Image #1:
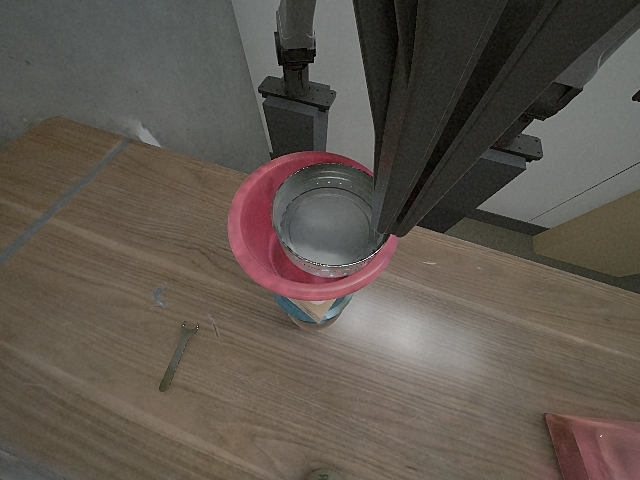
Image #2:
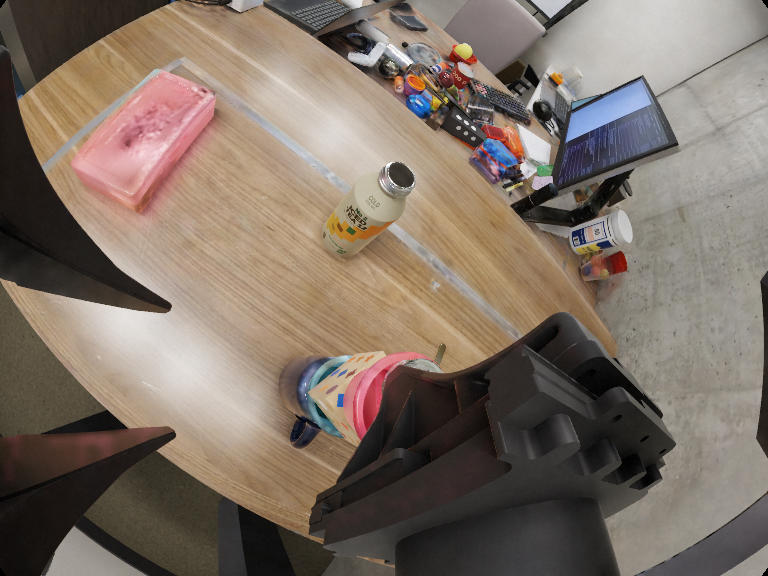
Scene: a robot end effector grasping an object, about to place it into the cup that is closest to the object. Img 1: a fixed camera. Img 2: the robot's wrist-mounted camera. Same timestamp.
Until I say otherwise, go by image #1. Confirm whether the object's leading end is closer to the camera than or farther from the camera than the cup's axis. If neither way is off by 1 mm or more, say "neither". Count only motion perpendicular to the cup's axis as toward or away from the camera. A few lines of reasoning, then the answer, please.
Image #1: leading end at (329, 229), cup at (314, 210)
Image #2: leading end at (408, 390), cup at (409, 408)
Let g be the gap along the axis, d the offset away from image #1's camera, and s the offset to the right in image #1
s ≈ 6.3 mm
In image #1 it looks -6.8 mm out along the axis: 0.55 g + 0.84 d - 0.06 s = -6.8
In image #2 it looks -10.8 mm across the axis (down is positive): 1.0 d - 0.06 s = -10.8
Solving: g = 4.2 mm, d = -10.4 mm
Final answer: closer
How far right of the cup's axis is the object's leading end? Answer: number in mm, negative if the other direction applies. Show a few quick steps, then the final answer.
Leading end at (329, 229), cup at (314, 210)
Gap along the axis ≈ 4.0 mm
Pushed straight in, it lands at (328, 234)
Its miss has a component of 15.7 px right
Scale that way ≈ 2.5 px/mm
Offset = 15.7 / 2.5 = 6.3 mm
Final answer: 6.3
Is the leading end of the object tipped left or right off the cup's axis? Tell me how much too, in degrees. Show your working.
Leading end at (329, 229)
10 mm back along its center line: (331, 215)
If it were straight, that would be at (331, 215)
The difference has a component of 0.2 px left
At about 3.06 px/mm, that's 0.2 / 3.06 = 0.1 mm
Its back end leans asin(0.1 / 10) = 1° that way, so its leading end points right
Final answer: right, 1°
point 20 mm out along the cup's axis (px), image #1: (314, 176)
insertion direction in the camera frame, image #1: [-0.03, 0.42, 0.91]
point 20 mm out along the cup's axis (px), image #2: (427, 412)
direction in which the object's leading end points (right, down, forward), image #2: [-0.45, 0.22, 0.87]
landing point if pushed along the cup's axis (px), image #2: (404, 390)
